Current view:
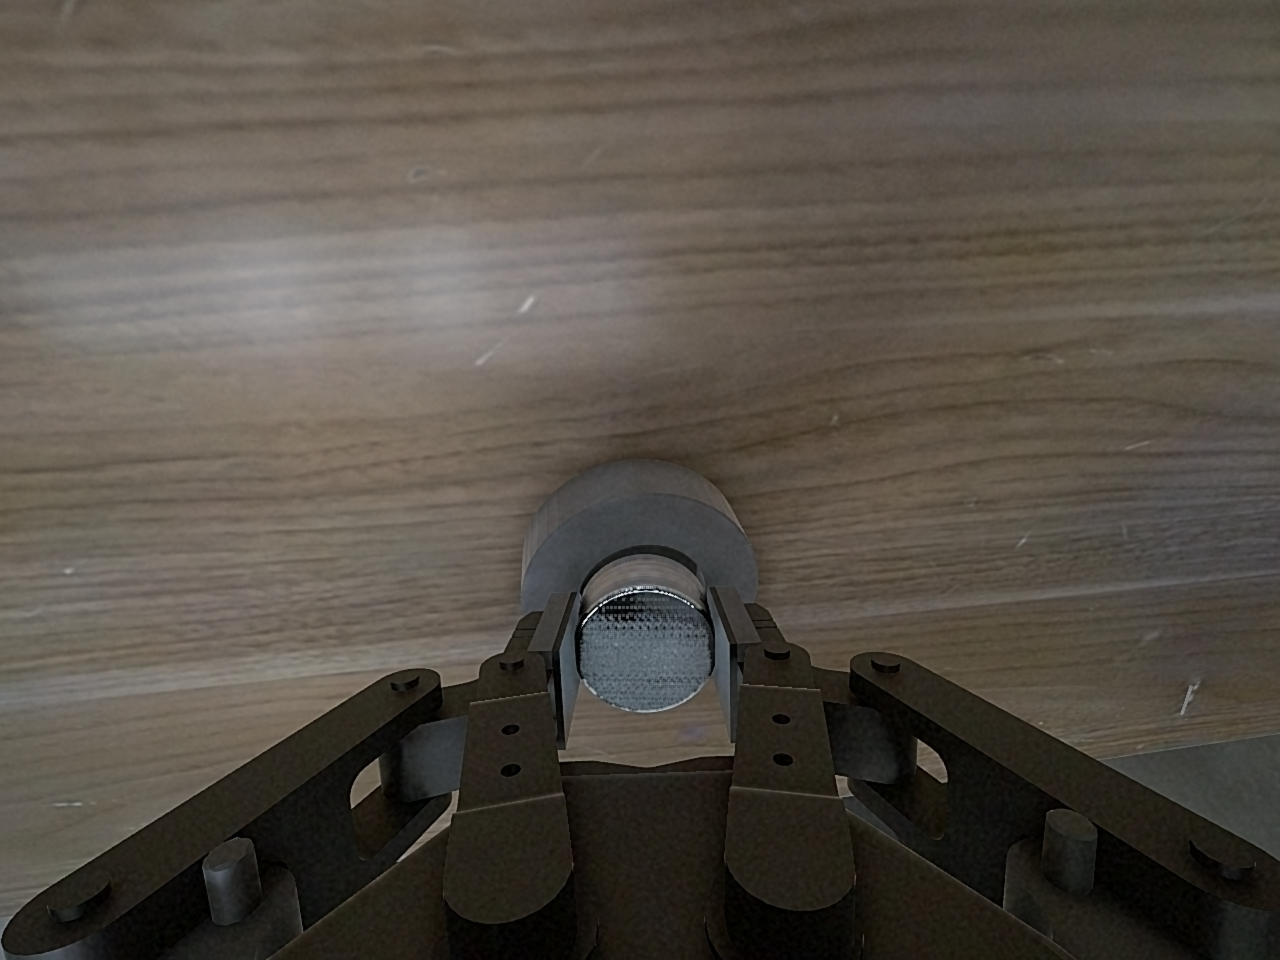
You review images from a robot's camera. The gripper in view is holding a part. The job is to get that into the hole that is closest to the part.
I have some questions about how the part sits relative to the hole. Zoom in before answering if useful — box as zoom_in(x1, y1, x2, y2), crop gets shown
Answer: zoom_in(510, 450, 750, 690)
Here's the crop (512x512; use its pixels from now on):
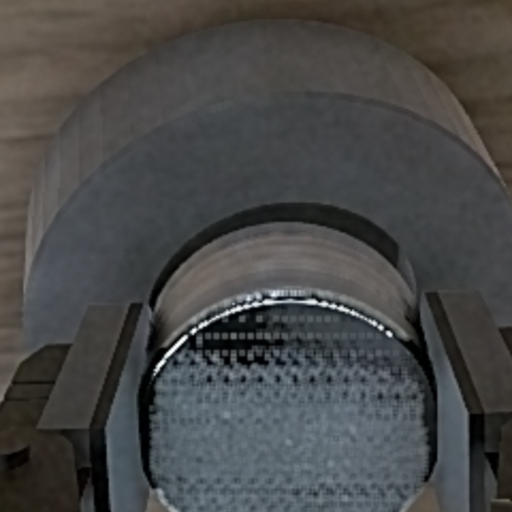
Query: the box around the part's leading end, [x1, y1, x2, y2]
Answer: [147, 222, 424, 470]
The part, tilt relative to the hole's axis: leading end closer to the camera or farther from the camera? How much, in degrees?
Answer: 13° farther
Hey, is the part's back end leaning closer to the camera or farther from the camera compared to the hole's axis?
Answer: closer
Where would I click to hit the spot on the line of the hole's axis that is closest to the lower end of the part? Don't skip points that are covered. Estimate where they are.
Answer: (295, 369)
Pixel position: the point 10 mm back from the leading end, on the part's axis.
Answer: (287, 392)
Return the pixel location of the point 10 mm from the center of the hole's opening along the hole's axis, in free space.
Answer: (294, 365)
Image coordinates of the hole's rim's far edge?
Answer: (305, 414)
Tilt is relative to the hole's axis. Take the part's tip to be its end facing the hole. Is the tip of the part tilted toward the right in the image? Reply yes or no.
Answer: yes
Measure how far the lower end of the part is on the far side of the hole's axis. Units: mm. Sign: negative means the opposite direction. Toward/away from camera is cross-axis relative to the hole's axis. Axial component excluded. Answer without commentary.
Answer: -3.5
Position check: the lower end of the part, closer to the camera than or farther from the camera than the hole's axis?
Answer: closer
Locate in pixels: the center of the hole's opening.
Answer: (283, 315)
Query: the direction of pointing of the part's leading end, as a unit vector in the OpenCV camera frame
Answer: [-0.01, -0.29, 0.96]
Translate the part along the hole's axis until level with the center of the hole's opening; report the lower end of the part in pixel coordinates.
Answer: (274, 296)
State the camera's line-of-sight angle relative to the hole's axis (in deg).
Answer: 40
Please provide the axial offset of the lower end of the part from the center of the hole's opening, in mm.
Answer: 10.7
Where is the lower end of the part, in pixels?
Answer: (286, 350)
